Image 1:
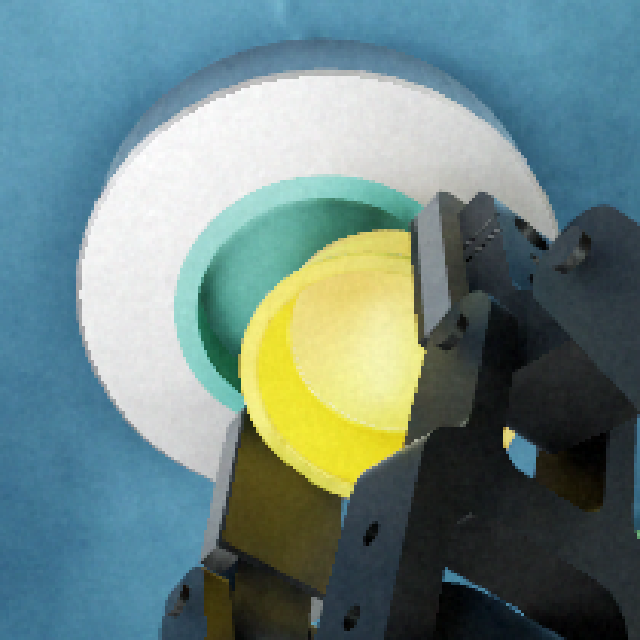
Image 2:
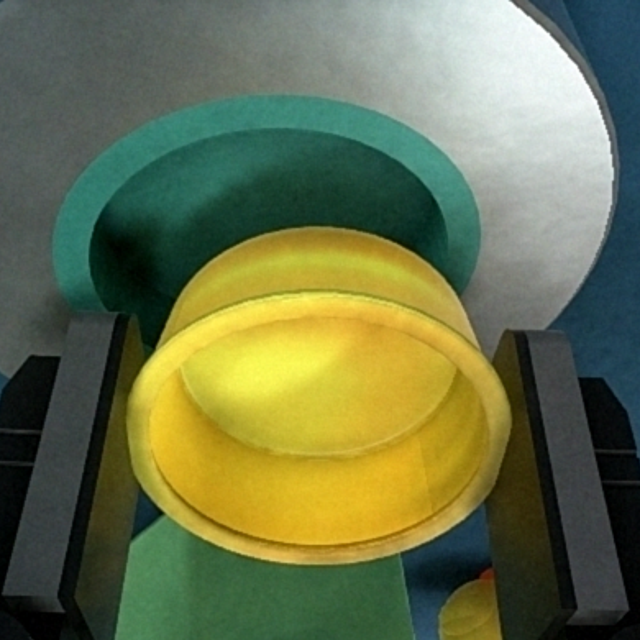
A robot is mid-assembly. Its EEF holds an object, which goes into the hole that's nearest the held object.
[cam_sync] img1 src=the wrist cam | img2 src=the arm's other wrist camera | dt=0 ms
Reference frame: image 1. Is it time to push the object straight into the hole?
Not yet. Swing the object's tail end 14° to the right and 5° further from the camera, pivoting on its leading end. Move the object 12.0 mm to the left and 3.5 mm nearer to the camera. Then push it straight in.
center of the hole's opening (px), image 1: (323, 316)
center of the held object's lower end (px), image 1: (393, 336)
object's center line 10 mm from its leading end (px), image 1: (385, 363)
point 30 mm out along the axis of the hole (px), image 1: (332, 410)
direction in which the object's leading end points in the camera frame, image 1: [0.20, -0.49, 0.85]
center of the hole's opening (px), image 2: (272, 271)
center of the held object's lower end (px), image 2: (318, 352)
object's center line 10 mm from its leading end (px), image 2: (318, 402)
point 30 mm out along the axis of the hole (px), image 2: (290, 476)
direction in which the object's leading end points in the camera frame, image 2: [-0.01, -0.68, 0.73]
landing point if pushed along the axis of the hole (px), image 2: (314, 322)
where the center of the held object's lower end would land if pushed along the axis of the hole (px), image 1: (390, 321)
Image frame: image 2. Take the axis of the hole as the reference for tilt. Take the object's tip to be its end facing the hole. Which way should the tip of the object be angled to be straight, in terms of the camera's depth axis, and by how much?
Toward the camera, 14°
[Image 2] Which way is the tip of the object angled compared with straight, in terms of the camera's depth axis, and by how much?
Away from the camera, 14°
